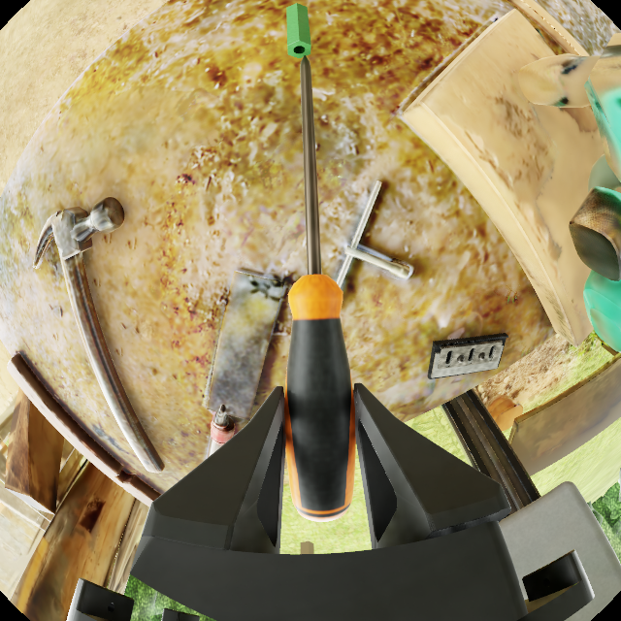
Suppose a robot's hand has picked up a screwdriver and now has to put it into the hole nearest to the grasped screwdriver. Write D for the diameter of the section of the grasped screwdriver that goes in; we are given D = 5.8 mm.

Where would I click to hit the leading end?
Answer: (304, 55)
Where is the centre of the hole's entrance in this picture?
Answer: (299, 49)
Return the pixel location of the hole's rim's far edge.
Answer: (299, 53)
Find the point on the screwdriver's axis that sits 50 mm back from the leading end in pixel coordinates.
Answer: (307, 119)
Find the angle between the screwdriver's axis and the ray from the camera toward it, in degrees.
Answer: 40°
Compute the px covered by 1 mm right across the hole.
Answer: 1.9
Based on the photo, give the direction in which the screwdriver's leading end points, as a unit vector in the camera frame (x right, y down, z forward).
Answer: [-0.04, -1.00, -0.01]
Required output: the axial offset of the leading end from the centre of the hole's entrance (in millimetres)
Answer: 1.3 mm
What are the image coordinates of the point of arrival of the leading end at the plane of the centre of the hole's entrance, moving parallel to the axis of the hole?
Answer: (304, 54)
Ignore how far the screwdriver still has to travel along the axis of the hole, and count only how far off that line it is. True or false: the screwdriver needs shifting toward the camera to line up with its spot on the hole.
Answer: True
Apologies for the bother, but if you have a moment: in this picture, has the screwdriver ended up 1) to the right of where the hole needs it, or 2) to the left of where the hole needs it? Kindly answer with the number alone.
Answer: 1
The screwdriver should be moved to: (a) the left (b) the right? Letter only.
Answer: a
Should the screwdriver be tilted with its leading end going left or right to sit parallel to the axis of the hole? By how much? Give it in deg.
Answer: left, 1°
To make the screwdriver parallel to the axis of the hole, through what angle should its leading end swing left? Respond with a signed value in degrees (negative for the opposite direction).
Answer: 1
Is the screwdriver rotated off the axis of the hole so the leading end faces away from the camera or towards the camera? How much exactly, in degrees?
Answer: away, 1°
